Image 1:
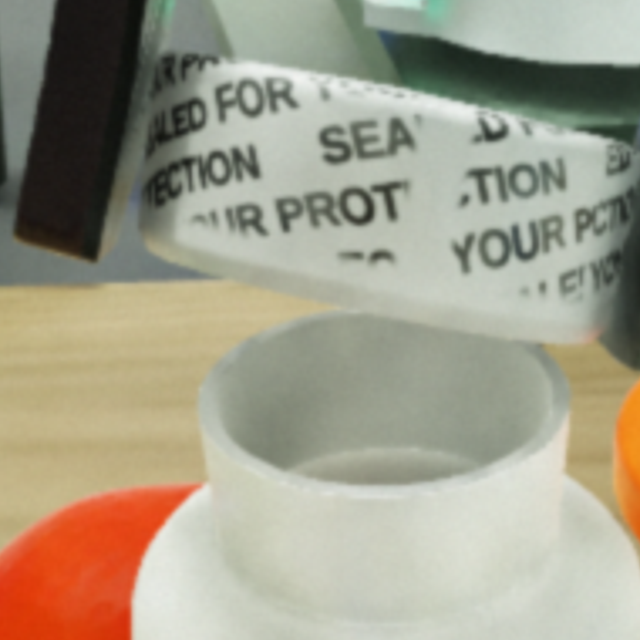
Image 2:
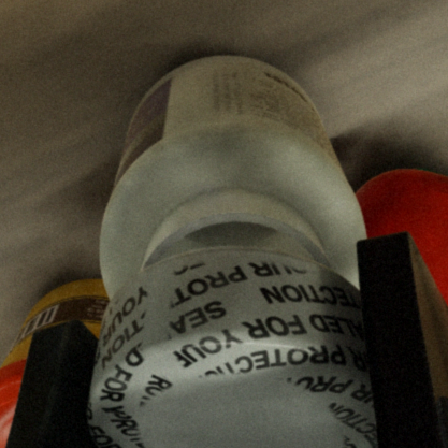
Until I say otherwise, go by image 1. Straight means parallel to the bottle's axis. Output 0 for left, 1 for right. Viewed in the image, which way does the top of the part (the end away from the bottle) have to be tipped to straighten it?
0
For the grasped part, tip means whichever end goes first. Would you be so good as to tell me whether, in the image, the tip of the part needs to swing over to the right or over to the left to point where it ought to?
It needs to swing 12° over to the right.
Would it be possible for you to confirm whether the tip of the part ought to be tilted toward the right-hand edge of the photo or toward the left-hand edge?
It ought to be tilted toward the right-hand edge.
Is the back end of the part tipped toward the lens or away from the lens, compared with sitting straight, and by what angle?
Away from the lens, 23°
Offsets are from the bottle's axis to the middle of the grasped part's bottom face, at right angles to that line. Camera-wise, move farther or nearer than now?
Farther
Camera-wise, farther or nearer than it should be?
Nearer
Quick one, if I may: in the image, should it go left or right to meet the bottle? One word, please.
right
